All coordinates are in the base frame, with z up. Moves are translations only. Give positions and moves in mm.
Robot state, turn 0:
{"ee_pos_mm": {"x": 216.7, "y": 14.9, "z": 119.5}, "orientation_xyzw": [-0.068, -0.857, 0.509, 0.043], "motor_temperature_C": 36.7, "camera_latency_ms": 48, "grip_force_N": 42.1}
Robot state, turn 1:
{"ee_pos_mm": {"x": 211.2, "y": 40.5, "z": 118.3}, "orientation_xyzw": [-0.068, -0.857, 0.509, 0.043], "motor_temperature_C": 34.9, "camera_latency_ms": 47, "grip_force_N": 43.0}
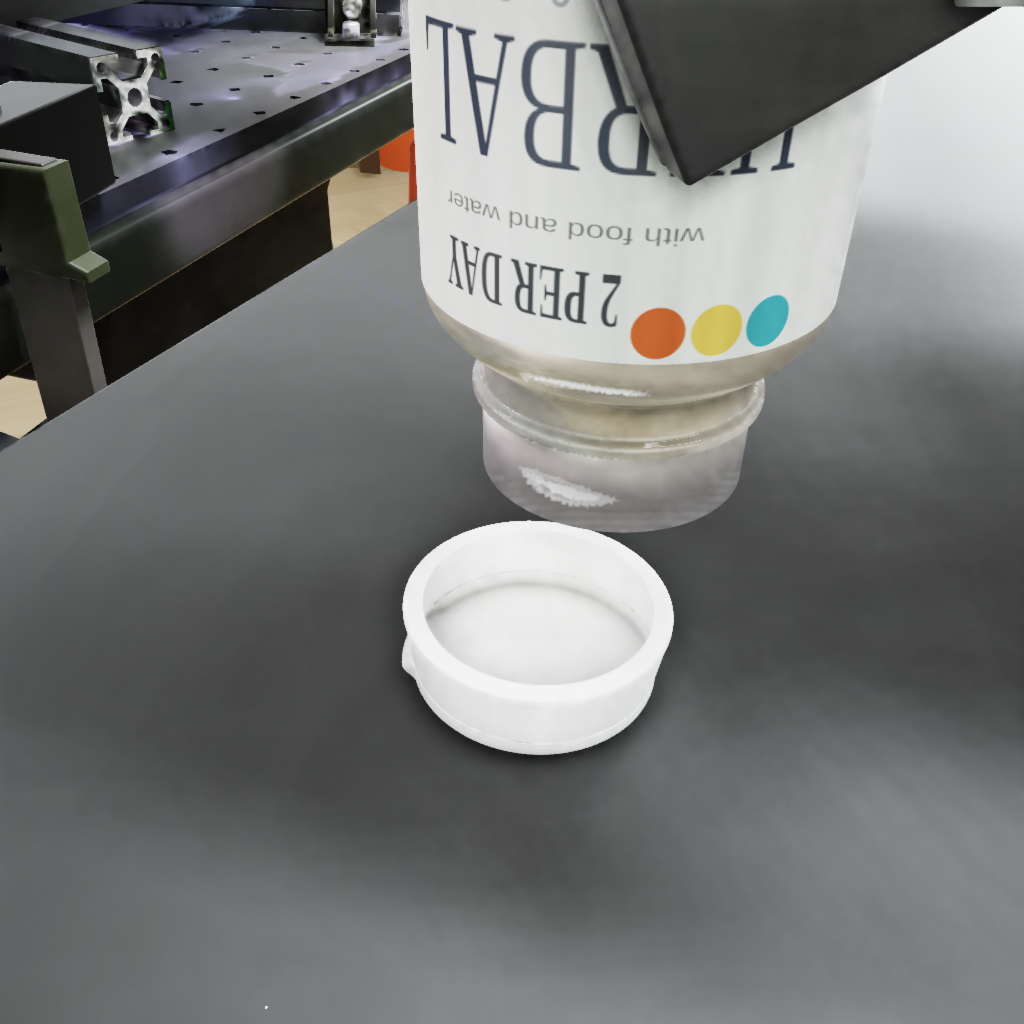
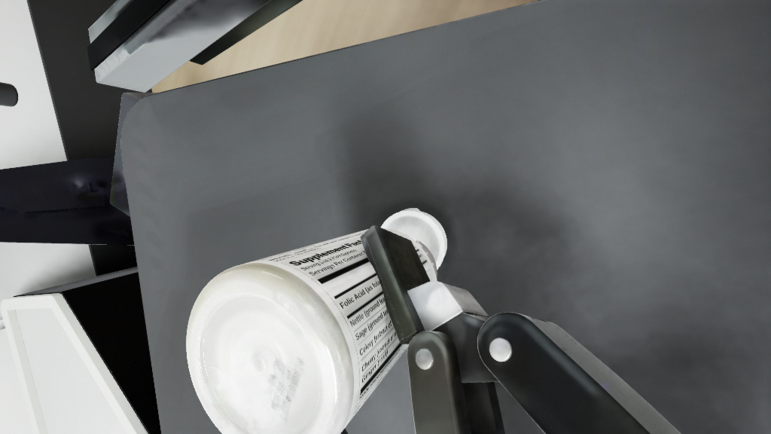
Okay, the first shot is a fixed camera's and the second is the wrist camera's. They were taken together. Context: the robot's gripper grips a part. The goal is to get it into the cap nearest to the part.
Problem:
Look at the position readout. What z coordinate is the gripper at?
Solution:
118.3 mm

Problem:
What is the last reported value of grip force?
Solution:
43.0 N

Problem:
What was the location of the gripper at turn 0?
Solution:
{"x": 216.7, "y": 14.9, "z": 119.5}

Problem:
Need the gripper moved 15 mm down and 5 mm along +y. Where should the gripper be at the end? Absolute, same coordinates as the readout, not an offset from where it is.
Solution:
{"x": 211.2, "y": 45.5, "z": 103.3}

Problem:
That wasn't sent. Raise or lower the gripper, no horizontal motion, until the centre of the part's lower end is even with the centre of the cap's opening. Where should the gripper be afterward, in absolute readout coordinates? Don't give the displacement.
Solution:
{"x": 211.2, "y": 40.5, "z": 92.6}
